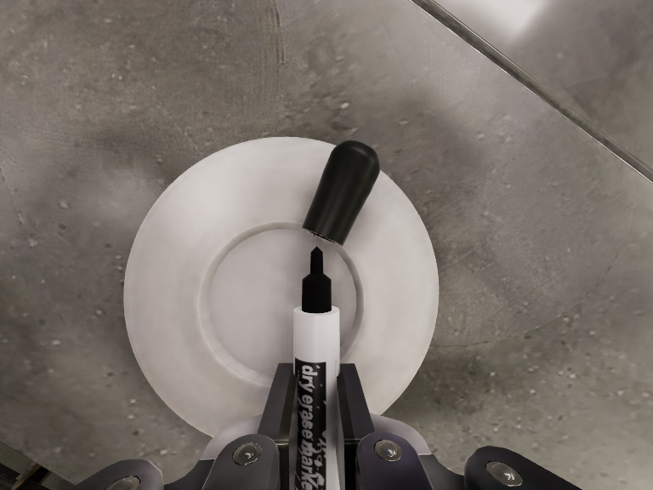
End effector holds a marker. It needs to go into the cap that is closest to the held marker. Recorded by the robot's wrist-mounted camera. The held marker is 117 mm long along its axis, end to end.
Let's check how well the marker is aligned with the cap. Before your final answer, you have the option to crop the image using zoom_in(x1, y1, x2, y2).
zoom_in(230, 180, 390, 340)
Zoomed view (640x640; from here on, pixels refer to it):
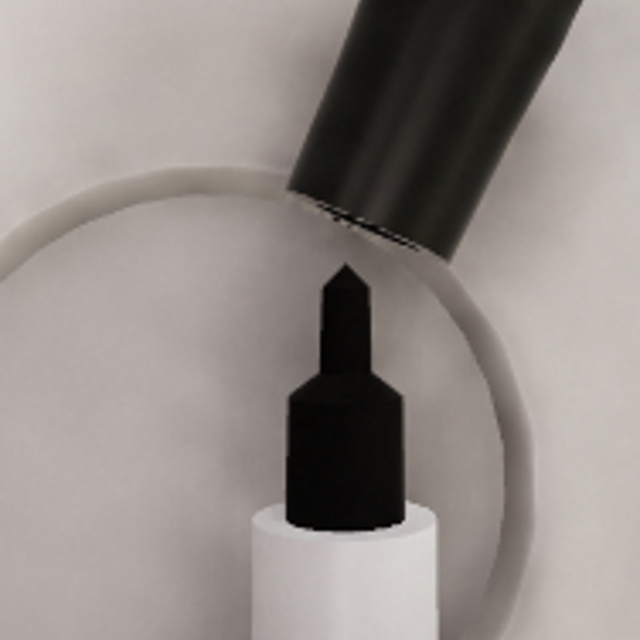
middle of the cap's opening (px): (367, 226)
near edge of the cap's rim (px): (368, 224)
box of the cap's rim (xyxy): [313, 202, 421, 251]
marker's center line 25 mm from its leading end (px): (345, 565)
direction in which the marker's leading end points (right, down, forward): [0.00, -1.00, 0.00]
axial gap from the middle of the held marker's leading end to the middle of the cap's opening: 3.8 mm
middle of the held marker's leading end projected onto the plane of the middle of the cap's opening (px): (364, 220)

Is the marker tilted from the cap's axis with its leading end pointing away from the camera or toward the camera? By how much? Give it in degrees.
toward, 1 deg

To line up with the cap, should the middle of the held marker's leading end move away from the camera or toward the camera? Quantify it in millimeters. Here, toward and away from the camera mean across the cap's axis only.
Can't tell exactly from this view: somewhere between 0.0 mm and 25.0 mm away. A closer look or another angle would help.

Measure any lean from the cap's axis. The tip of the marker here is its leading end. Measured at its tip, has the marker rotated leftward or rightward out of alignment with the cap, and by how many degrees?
Leftward, 24°

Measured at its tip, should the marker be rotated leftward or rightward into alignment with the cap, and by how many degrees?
Rightward, 24°
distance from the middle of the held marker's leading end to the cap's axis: 7.8 mm
